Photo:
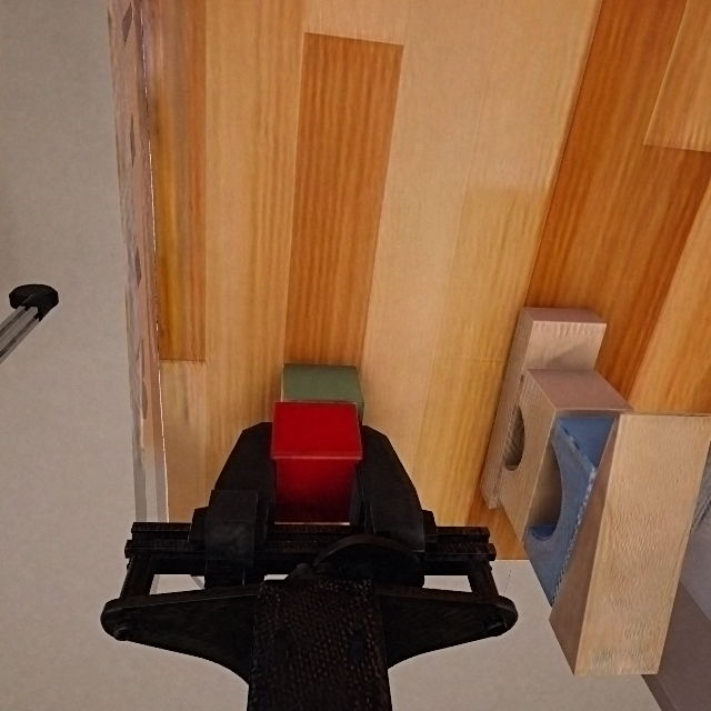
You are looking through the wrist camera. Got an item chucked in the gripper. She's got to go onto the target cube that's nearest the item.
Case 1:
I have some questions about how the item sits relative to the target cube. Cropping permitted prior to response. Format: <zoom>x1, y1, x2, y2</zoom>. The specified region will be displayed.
<zoom>220, 340, 400, 520</zoom>
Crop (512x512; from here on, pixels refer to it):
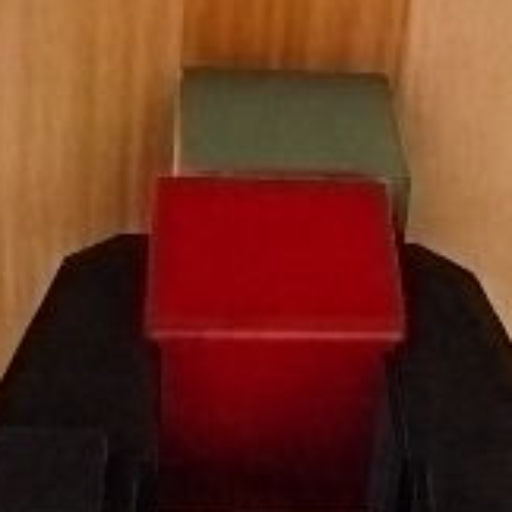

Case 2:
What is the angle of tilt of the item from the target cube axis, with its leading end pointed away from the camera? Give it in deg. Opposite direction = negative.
-3

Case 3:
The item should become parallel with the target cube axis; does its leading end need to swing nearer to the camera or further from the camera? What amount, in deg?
Further, 3°

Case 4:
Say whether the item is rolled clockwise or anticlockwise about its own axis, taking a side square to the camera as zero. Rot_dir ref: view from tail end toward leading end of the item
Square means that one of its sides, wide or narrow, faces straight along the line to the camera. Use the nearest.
Clockwise

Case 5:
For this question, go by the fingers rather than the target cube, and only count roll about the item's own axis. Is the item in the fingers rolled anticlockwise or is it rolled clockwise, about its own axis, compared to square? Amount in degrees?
0°

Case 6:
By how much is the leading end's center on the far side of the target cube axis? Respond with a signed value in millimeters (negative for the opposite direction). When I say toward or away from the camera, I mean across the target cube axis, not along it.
-2.4

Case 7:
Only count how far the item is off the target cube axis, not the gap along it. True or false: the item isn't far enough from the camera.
True

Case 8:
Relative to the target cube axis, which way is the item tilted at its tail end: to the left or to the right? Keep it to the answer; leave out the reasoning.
Left

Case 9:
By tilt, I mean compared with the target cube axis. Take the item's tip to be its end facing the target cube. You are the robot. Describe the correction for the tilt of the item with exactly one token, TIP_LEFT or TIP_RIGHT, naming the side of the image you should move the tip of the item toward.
TIP_LEFT

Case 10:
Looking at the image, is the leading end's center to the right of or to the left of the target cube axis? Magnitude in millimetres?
Left, 2.8 mm

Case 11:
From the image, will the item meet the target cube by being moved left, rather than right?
No

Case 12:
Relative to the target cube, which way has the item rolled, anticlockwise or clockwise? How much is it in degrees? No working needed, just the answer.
Anticlockwise, 1°
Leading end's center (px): (265, 270)
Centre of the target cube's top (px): (287, 275)
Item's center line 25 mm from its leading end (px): (269, 407)
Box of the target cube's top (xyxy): [166, 169, 414, 371]
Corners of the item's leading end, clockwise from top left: (154, 169), (386, 175), (366, 362), (150, 359)
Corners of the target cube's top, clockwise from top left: (176, 169), (414, 176), (391, 371), (166, 369)
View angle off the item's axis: 38°
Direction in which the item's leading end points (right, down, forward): [-0.08, -0.51, 0.86]
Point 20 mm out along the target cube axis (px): (297, 373)
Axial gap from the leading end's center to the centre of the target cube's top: 1.9 mm
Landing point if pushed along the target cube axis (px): (264, 261)
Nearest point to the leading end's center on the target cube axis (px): (288, 283)
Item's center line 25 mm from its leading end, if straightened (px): (274, 397)
